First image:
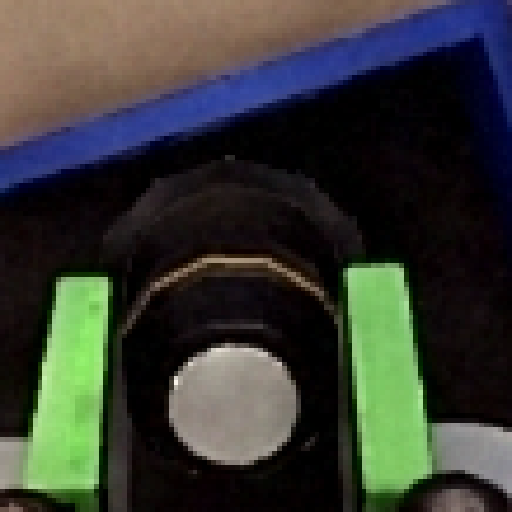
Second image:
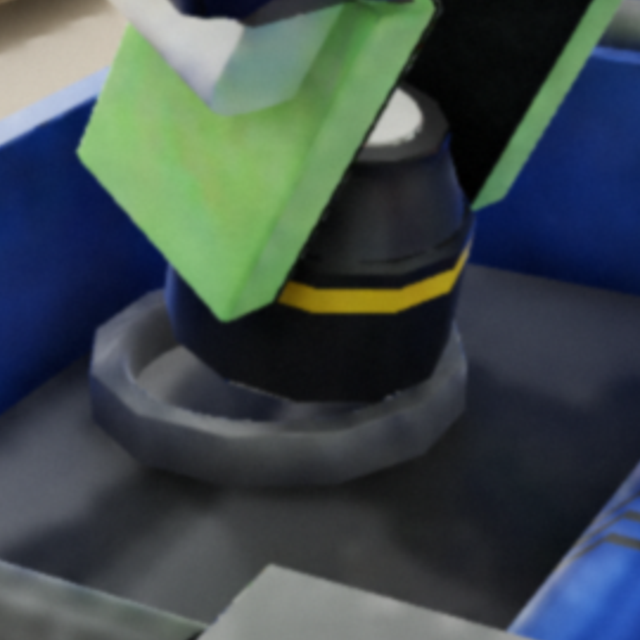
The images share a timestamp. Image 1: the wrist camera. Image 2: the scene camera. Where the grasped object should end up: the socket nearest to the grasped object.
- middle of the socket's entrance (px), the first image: [234, 300]
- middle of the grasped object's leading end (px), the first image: [234, 334]
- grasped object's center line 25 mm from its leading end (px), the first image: [233, 407]
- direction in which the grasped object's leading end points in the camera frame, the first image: [0.01, -0.11, 0.99]
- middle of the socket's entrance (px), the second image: [276, 344]
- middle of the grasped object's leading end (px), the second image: [305, 324]
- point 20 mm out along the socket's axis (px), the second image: [272, 162]
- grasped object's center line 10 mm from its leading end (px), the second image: [320, 240]
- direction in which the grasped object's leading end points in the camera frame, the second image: [-0.13, 0.84, 0.53]
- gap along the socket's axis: 3.7 mm
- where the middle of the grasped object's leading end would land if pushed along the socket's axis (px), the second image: [305, 357]
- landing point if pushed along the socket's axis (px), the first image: [234, 331]
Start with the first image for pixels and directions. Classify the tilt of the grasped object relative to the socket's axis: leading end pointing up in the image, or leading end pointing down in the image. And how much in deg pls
up, 12 deg
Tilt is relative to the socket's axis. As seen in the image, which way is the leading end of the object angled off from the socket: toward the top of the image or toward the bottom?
top
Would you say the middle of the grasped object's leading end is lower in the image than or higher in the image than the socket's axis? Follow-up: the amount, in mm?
lower, 4.3 mm
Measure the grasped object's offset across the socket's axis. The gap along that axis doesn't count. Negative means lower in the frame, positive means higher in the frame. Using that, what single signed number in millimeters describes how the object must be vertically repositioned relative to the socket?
+4.3 mm
